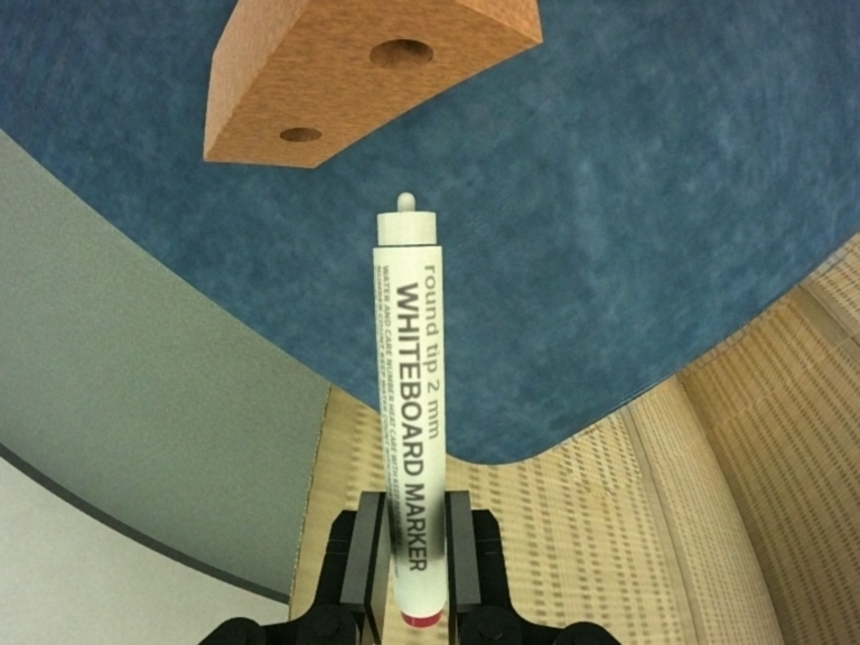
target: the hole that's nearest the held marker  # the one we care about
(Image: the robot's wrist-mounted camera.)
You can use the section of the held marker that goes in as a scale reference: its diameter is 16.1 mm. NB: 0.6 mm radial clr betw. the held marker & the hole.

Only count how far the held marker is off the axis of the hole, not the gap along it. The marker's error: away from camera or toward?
Toward the camera.
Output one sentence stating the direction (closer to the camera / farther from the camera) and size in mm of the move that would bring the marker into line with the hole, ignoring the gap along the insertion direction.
Move it 5.8 mm farther from the camera.
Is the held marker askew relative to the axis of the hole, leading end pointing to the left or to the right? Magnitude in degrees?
0 degrees
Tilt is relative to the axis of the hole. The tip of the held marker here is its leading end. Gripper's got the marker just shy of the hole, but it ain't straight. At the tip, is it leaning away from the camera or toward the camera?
Toward
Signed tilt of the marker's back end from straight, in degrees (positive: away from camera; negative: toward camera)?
+6°
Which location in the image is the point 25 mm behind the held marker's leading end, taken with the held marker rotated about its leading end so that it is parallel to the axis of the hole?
(409, 298)
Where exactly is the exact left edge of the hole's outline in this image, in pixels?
(369, 56)
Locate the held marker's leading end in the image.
(406, 192)
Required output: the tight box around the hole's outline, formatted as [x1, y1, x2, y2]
[369, 39, 433, 69]
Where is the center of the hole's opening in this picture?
(401, 55)
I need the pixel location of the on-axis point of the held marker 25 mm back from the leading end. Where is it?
(408, 297)
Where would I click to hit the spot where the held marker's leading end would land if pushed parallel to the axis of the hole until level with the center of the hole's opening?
(402, 44)
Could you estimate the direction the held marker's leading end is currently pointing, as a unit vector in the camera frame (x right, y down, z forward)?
[-0.02, -0.98, -0.18]
